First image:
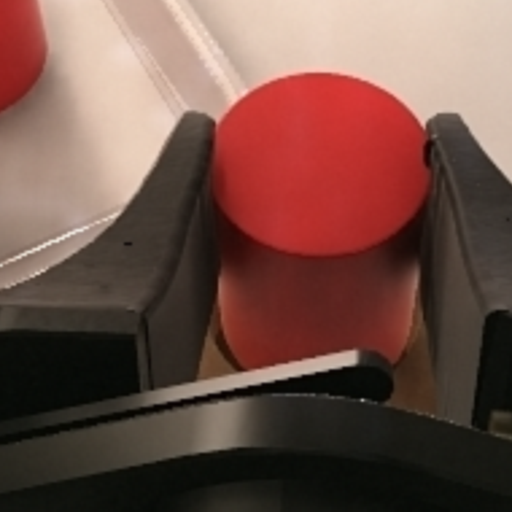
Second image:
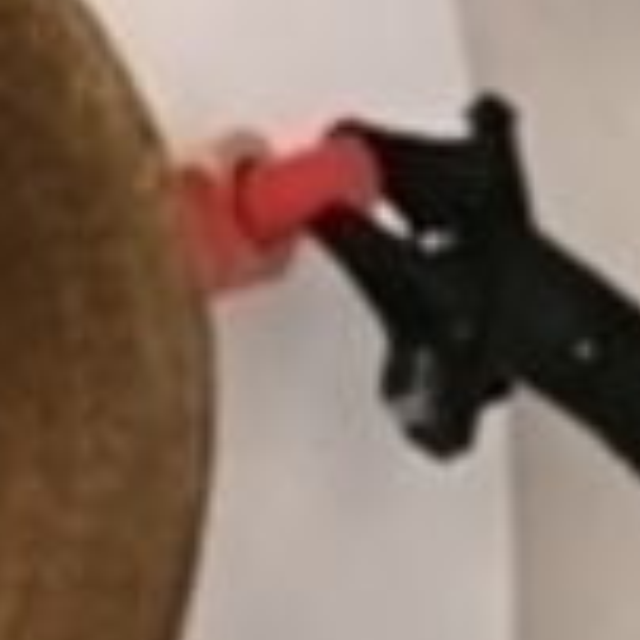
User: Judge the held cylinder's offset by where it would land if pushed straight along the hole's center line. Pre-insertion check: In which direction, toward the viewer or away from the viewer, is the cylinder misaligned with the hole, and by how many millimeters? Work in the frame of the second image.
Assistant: Away from the viewer, 3.0 mm

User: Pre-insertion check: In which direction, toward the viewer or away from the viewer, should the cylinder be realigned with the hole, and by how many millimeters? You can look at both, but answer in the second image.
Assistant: Toward the viewer, 3.0 mm

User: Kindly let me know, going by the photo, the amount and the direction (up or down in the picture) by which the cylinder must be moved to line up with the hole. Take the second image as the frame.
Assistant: Up, 2.1 mm

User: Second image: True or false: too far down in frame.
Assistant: True
